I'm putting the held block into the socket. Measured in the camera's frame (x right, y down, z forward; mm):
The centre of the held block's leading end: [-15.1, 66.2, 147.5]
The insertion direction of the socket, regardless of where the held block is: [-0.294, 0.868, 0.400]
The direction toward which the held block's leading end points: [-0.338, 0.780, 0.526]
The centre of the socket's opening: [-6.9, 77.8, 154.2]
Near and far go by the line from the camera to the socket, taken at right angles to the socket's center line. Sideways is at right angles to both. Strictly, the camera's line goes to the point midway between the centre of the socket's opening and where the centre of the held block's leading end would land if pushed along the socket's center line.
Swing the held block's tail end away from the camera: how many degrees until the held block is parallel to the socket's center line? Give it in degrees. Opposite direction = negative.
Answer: +8
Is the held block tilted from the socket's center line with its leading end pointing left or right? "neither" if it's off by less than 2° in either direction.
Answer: left
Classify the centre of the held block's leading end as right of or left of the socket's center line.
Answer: left
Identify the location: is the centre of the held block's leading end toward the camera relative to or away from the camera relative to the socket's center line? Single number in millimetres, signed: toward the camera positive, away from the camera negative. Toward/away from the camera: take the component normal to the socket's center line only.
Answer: +4
